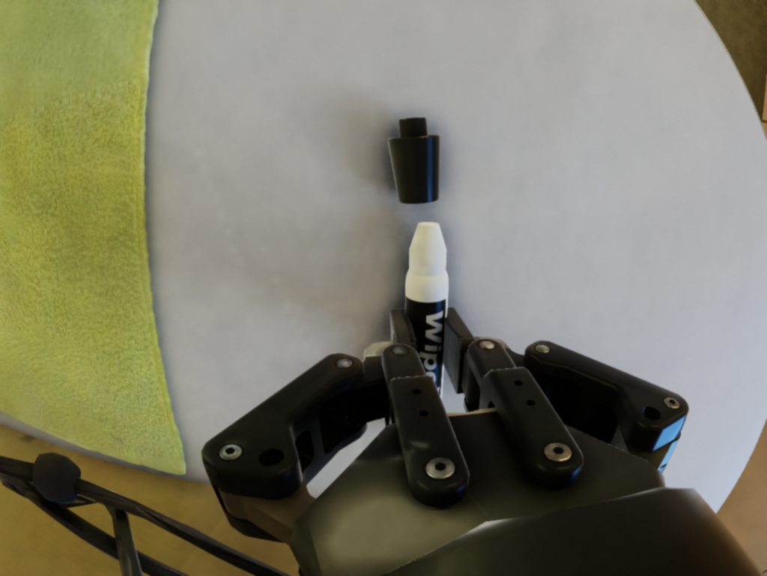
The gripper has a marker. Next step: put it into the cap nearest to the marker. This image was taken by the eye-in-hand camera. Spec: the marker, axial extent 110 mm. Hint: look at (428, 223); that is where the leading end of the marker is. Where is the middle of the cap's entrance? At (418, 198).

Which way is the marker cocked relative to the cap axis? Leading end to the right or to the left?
Right
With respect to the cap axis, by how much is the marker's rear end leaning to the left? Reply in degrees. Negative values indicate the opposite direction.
+5
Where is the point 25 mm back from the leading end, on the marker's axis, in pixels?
(426, 285)
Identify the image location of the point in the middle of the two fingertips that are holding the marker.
(422, 328)
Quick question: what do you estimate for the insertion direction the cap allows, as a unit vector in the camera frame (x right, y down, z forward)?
[-0.10, -0.91, -0.39]
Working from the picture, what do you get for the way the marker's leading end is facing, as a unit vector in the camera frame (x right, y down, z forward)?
[-0.01, -0.93, -0.36]
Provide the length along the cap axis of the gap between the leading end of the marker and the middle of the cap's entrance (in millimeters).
9.8
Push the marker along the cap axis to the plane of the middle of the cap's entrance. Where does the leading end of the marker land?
(426, 198)
